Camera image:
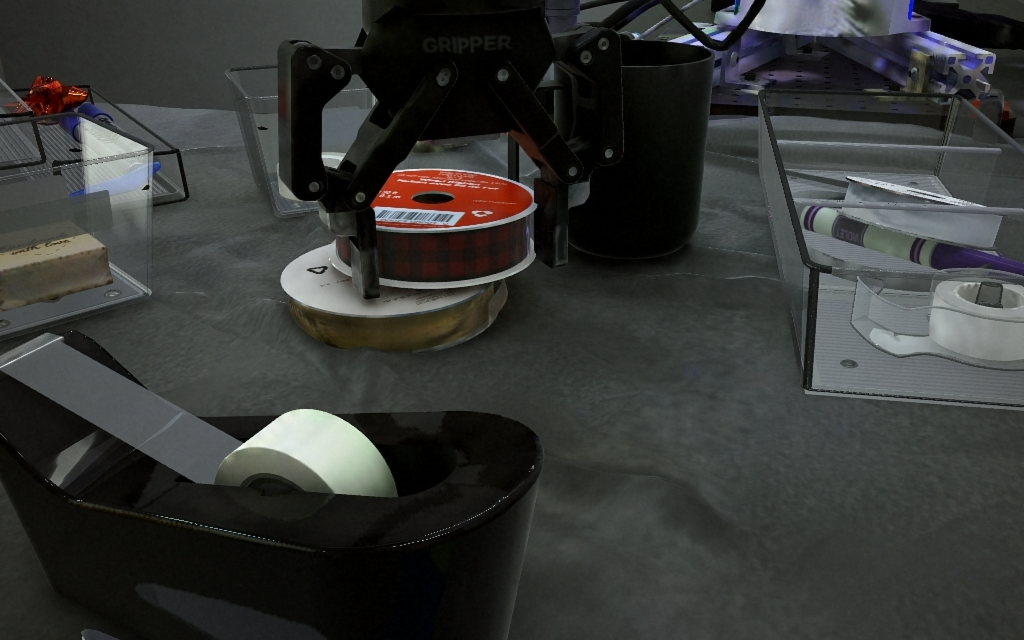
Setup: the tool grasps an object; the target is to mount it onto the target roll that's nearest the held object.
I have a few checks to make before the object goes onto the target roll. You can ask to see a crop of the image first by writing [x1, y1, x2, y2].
[220, 140, 550, 470]
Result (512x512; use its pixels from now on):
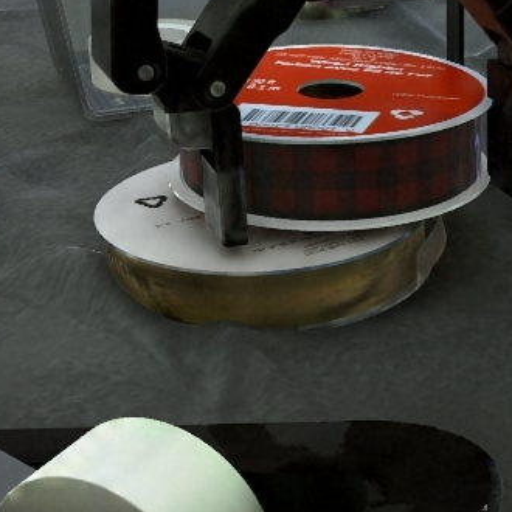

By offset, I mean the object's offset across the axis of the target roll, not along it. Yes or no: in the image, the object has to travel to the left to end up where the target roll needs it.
Yes

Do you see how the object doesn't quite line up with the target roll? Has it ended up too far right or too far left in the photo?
It's ended up too far right.

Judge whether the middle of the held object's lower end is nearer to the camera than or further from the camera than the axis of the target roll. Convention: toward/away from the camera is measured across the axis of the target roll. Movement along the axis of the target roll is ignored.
Further

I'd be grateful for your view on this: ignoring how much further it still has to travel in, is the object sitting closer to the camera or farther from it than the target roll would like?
farther

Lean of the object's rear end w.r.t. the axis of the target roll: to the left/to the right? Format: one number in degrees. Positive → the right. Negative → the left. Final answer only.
1
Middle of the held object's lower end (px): (331, 170)
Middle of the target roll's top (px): (308, 189)
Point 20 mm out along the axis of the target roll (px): (305, 126)
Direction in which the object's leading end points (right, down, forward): [-0.01, 0.91, 0.41]
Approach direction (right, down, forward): [0.01, 0.91, 0.42]
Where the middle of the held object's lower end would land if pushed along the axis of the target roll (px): (331, 176)
